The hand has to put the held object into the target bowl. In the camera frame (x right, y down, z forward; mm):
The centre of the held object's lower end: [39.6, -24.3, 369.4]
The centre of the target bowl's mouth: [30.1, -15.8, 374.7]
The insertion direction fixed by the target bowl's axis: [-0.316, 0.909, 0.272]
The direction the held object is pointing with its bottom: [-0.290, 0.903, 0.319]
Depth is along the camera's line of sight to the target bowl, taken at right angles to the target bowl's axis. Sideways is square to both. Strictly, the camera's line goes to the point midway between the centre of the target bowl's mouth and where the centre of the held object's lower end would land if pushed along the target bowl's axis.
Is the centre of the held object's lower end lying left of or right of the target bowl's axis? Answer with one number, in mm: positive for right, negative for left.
6.3
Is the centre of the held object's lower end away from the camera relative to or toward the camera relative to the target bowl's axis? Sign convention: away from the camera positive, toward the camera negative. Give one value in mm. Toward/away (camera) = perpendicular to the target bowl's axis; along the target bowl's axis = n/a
-1.6
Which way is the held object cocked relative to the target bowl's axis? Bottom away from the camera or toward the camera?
Away
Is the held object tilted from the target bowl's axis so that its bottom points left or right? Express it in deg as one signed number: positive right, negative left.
1
